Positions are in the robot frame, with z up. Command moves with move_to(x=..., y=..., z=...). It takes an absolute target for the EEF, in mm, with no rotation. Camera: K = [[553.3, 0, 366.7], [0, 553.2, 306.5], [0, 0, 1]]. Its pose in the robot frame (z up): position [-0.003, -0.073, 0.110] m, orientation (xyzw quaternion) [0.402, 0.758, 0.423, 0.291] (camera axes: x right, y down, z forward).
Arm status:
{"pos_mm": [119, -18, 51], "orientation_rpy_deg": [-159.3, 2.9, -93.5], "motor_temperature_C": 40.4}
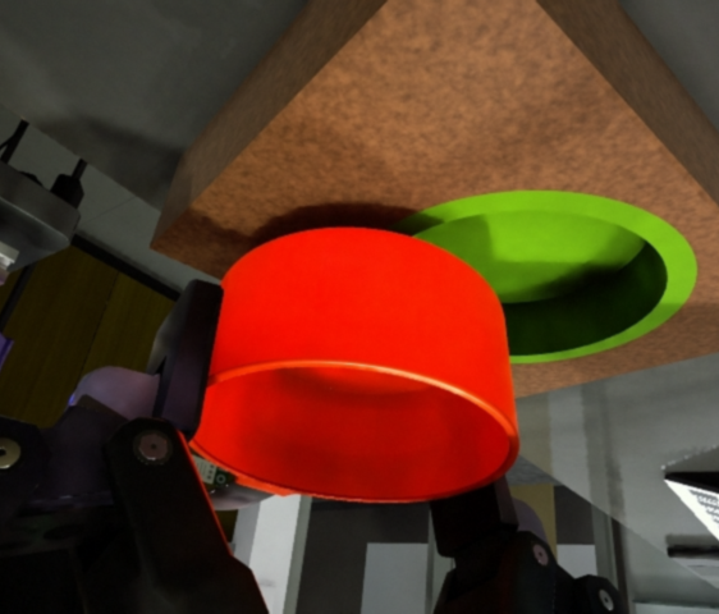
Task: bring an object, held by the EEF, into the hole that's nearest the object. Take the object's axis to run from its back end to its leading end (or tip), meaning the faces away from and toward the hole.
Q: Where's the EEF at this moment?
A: [119, -18, 51]
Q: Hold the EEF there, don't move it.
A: move_to(x=119, y=-18, z=51)
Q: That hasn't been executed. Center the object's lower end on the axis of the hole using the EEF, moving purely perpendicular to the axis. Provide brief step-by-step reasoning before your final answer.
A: Now at [119, -18, 51]
Move by [-14, 38, 0]
x: 119 - 14 = 105
y: -18 + 38 = 20
z: 51 + 0 = 51
So: move_to(x=105, y=20, z=51)
